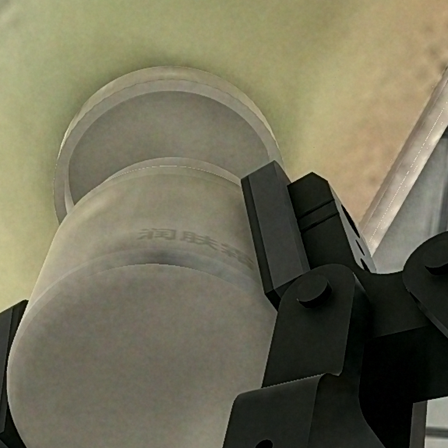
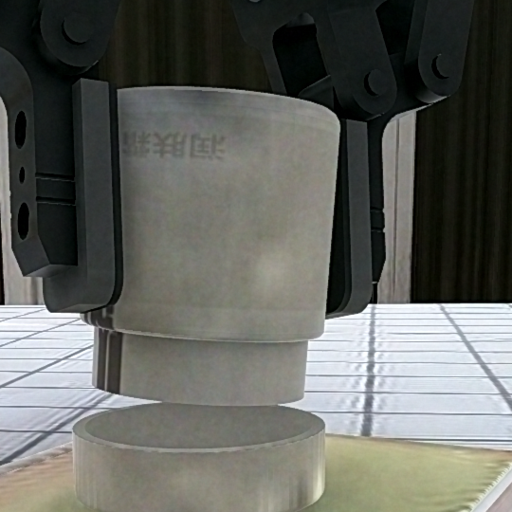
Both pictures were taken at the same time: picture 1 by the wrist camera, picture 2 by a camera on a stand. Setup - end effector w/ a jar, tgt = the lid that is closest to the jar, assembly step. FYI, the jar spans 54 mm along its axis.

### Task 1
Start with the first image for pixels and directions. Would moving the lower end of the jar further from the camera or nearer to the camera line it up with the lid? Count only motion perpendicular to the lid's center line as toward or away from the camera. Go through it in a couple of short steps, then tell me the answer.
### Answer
The first image: leading end at (175, 255), lid at (170, 193)
The second image: leading end at (198, 388), lid at (199, 422)
Let g be the gap along the axis, d the offset away from the first image's camera, and s the offset to the right in the first image
s ≈ 0.2 mm
In the first image it looks 12.4 mm out along the axis: 0.33 g + 0.94 d = 12.4
In the second image it looks 6.8 mm out along the axis: 0.98 g + 0.2 d = 6.8
Solving: g = 4.6 mm, d = 11.6 mm
Answer: nearer
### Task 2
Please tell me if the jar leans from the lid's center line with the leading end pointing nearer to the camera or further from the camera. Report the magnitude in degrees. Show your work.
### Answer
Leading end at (175, 255)
50 mm back along its center line: (157, 386)
If it were straight, that would be at (182, 377)
The difference has a component of 8.7 px further from the camera
At about 5.6 px/mm, that's 8.7 / 5.6 = 1.6 mm
Its rear end leans asin(1.6 / 50) = 2° that way, so its leading end points nearer to the camera
Answer: nearer, 2°
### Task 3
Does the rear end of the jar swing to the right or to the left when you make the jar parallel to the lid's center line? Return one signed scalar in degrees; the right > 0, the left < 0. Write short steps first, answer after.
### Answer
Leading end at (175, 255)
50 mm back along its center line: (157, 386)
If it were straight, that would be at (182, 377)
The difference has a component of 24.6 px to the left
At about 6.36 px/mm, that's 24.6 / 6.36 = 3.9 mm
Its rear end leans asin(3.9 / 50) = 4° that way, so its leading end points to the right
Answer: 4
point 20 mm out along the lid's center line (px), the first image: (172, 229)
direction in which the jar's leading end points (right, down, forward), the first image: [0.03, -0.39, 0.92]
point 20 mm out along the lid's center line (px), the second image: (197, 315)
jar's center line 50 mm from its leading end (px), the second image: (214, 128)
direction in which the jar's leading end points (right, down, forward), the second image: [-0.06, 0.99, 0.14]
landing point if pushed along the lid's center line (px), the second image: (198, 411)
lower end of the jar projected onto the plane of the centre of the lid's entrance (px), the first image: (174, 246)
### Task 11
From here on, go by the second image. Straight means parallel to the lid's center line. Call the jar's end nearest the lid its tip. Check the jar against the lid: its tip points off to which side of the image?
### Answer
Left
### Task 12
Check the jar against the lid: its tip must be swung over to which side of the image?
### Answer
Right
